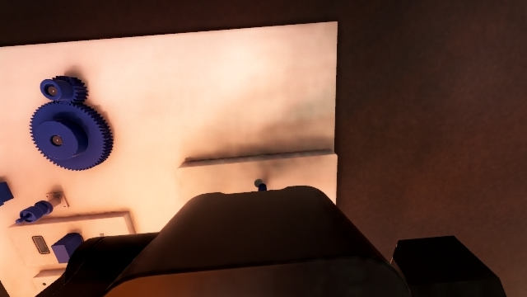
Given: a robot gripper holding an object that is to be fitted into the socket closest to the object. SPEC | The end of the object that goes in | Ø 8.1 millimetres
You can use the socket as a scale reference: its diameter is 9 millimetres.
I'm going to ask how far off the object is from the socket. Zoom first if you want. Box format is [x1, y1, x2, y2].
[210, 140, 310, 240]
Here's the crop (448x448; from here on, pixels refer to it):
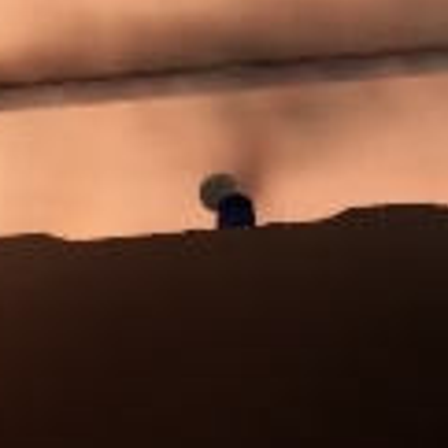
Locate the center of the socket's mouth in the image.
(220, 193)
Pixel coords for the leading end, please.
(235, 209)
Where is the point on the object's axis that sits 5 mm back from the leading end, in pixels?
(235, 220)
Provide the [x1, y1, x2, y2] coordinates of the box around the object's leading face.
[216, 192, 254, 226]
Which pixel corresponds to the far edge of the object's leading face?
(236, 226)
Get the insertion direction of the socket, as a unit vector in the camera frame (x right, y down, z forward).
[-0.04, -0.27, 0.96]
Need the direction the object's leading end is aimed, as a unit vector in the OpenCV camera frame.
[-0.02, -0.28, 0.96]
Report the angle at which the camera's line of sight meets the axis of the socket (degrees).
26.4 degrees
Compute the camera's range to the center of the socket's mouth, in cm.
18.4 cm
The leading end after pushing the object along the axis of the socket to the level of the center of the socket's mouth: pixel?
(235, 209)
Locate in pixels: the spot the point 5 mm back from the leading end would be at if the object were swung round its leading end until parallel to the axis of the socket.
(236, 220)
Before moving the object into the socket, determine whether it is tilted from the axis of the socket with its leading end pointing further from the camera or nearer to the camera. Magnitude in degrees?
Can't tell exactly from this view: probably between 22.0 degrees nearer and 7.0 degrees further. A closer look or another angle would help.
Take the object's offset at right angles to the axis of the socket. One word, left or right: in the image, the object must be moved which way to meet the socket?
left
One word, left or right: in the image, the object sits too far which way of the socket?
right
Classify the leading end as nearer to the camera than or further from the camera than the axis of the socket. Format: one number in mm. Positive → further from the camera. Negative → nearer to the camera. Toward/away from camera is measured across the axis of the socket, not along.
+3.9
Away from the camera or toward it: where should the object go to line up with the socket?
Toward it
